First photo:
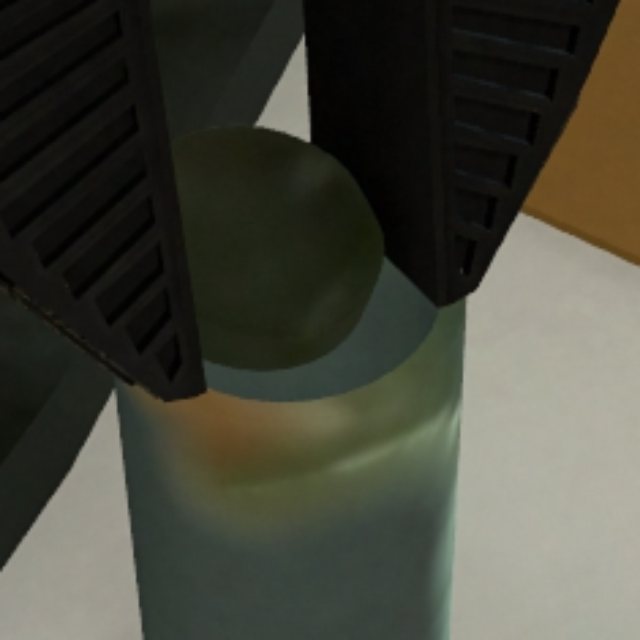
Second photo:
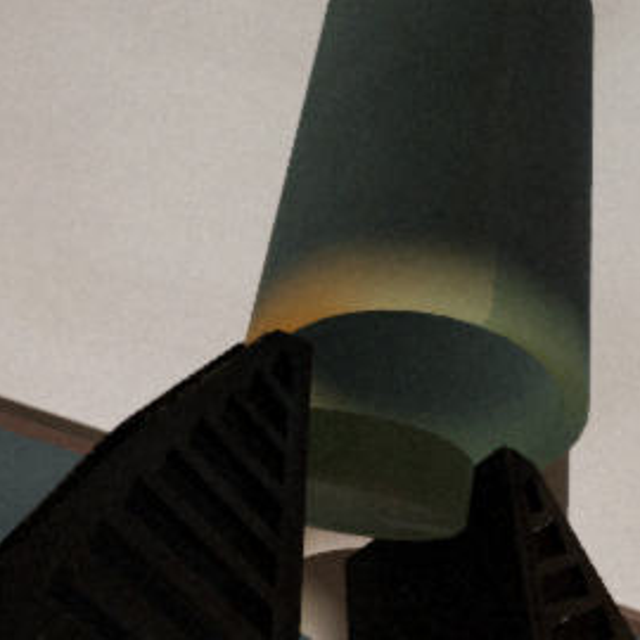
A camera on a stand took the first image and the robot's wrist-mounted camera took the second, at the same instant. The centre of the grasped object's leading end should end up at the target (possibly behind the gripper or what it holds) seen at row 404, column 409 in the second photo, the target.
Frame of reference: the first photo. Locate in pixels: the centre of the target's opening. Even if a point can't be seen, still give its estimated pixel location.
(286, 282)
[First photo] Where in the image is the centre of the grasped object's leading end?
(244, 264)
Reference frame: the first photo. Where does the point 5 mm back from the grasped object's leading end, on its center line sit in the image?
(254, 235)
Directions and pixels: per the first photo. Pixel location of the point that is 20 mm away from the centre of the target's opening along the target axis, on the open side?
(281, 141)
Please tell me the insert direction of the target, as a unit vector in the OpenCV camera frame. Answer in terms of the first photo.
[0.03, 0.72, 0.69]
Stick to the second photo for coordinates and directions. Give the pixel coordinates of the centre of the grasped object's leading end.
(348, 445)
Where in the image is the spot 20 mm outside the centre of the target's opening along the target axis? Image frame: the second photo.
(387, 574)
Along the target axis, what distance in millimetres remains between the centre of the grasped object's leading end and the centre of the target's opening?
7.2 mm
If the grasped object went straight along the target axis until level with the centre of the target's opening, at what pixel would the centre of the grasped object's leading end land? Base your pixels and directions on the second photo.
(358, 388)
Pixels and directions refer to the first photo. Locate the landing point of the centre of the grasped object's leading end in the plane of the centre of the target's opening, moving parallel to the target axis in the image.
(246, 313)
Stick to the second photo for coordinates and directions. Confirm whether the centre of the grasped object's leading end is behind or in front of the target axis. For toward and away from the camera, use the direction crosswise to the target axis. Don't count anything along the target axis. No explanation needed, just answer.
in front
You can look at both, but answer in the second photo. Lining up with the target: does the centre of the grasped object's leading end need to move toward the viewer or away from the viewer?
away
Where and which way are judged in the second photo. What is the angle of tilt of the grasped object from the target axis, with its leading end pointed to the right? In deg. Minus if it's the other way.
0.3
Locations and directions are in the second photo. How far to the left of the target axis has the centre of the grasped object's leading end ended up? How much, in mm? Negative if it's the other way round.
5.7
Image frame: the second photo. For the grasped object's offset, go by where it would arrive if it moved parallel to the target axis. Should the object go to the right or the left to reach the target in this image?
The right
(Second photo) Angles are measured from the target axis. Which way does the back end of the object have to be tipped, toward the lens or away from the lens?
Toward the lens
